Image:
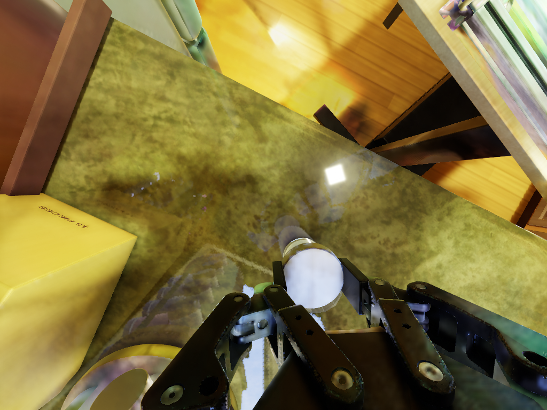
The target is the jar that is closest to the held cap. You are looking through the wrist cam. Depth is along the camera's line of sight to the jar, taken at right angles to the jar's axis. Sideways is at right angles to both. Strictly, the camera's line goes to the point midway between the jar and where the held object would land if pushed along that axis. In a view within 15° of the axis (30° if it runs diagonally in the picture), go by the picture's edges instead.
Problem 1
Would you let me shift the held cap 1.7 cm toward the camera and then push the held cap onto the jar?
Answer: Not yet. That move goes the wrong way. Shift the held cap 1.7 cm away from the camera. Then slide it straight on.
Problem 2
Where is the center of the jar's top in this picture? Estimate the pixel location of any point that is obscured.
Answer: [317, 289]
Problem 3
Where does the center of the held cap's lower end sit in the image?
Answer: [309, 271]
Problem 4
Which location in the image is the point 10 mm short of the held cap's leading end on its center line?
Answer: [311, 277]
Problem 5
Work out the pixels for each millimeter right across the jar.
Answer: 1.3
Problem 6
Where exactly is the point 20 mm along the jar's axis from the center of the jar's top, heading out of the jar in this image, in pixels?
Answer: [325, 303]
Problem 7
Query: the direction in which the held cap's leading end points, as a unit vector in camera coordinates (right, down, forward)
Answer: [-0.03, -0.09, 1.00]
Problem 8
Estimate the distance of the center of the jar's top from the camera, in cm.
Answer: 18.0 cm
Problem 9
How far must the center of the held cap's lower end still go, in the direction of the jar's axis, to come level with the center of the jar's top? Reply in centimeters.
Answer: 0.3 cm
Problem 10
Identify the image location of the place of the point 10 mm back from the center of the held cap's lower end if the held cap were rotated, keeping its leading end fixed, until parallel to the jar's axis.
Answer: [312, 277]
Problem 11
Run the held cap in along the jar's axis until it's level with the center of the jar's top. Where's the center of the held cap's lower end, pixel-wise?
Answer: [308, 270]
